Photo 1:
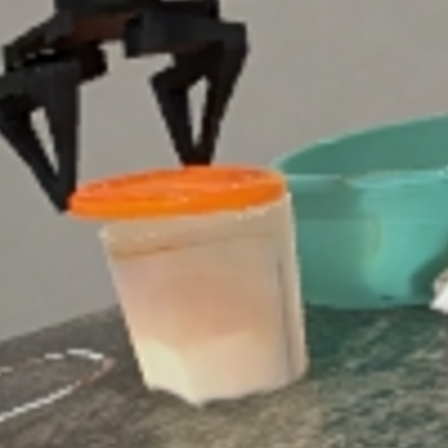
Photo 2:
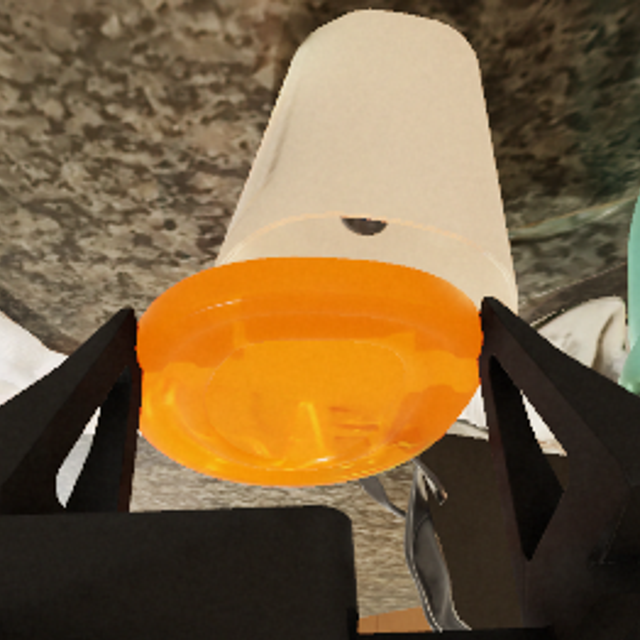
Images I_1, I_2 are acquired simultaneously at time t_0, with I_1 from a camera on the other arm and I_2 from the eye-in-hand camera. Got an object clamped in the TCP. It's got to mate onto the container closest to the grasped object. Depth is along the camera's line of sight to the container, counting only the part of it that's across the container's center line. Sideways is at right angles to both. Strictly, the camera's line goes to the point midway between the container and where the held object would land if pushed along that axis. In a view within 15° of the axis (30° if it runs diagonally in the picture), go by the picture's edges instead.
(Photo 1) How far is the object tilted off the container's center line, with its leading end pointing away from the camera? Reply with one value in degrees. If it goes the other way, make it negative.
-1
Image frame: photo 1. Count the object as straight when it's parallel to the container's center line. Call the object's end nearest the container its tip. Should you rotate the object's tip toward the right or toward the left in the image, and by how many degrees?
Toward the right, 8°
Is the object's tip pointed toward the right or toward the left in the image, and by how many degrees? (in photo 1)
Toward the left, 8°
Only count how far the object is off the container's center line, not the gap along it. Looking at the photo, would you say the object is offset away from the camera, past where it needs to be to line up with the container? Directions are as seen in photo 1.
No
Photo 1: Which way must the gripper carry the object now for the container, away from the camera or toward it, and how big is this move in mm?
Away from the camera, 10.7 mm.
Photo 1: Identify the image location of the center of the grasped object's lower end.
[175, 200]
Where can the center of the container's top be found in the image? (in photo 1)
[193, 212]
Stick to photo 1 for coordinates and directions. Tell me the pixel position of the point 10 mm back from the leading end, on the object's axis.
[175, 181]
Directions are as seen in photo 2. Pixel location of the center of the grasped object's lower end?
[297, 388]
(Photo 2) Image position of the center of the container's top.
[342, 356]
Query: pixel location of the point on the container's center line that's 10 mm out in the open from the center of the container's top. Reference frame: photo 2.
[340, 384]
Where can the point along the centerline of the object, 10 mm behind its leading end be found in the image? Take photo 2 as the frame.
[298, 418]
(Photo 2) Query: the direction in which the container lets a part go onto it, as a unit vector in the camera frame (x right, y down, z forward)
[0.09, -0.86, 0.51]
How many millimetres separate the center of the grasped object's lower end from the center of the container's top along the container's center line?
10.6 mm
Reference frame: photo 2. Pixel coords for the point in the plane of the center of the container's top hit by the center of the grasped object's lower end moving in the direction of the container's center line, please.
[301, 359]
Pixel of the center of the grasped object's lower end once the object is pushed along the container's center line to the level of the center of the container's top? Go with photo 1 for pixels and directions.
[178, 219]
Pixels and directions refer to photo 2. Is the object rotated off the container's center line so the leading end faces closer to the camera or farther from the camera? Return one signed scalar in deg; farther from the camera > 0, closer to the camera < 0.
-4
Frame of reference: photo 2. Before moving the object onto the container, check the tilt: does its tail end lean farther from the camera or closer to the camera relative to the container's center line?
farther
